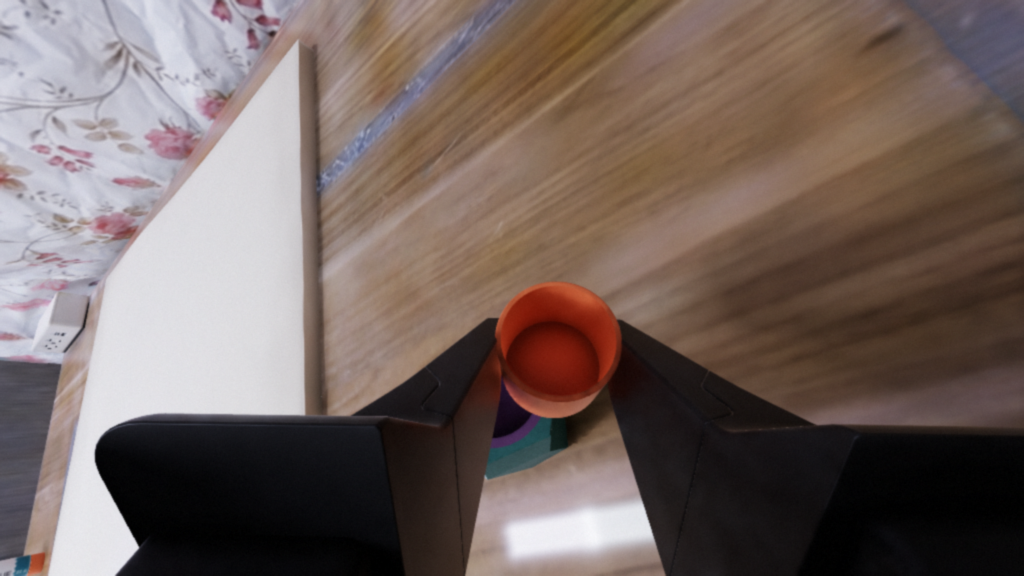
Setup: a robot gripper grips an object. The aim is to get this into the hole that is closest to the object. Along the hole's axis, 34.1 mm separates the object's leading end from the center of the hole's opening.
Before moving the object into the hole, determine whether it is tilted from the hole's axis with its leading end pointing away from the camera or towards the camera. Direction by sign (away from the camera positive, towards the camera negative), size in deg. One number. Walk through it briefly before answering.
If it were straight, the object would be seen about 24° from end-on
It's seen about 16° from end-on
Its tail end leans 24 - 16 = 8° towards the camera, so its leading end points away from the camera
Answer: 8
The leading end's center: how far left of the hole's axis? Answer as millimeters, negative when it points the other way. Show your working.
Leading end at (551, 366), hole at (492, 392)
Gap along the axis ≈ 34.1 mm
Pushed straight in, it lands at (549, 407)
Its miss has a component of 54.9 px right
Scale that way ≈ 2.82 px/mm
Offset = 54.9 / 2.82 = 19.5 mm
Answer: -19.5
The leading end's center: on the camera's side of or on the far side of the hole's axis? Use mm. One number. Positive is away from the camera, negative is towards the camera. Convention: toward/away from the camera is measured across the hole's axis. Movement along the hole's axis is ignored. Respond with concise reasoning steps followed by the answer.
Leading end at (551, 366), hole at (492, 392)
Gap along the axis ≈ 34.1 mm
Pushed straight in, it lands at (549, 407)
Its miss has a component of 21.3 px towards the camera
Scale that way ≈ 2.75 px/mm
Offset = 21.3 / 2.75 = 7.7 mm
Answer: -7.7
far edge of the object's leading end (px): (544, 319)
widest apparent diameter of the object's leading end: 102 px
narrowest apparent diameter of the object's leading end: 98 px
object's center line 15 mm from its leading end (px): (555, 350)
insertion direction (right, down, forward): [0.06, 0.57, 0.82]
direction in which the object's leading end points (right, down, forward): [0.03, 0.44, 0.90]
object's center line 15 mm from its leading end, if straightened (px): (553, 341)
